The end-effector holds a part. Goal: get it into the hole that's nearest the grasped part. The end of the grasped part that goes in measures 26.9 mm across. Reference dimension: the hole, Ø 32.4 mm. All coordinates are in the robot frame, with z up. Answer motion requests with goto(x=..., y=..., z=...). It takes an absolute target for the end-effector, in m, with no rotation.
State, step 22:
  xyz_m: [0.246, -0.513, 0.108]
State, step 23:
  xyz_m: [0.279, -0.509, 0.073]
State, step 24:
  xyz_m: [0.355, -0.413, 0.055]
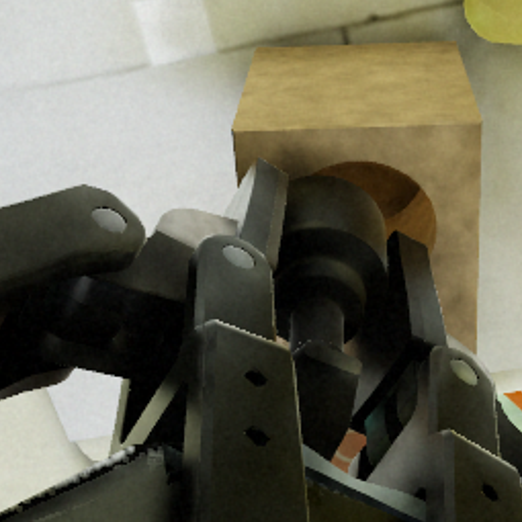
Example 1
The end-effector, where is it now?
[0.355, -0.413, 0.055]
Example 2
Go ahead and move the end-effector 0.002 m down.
goto(x=0.355, y=-0.413, z=0.053)
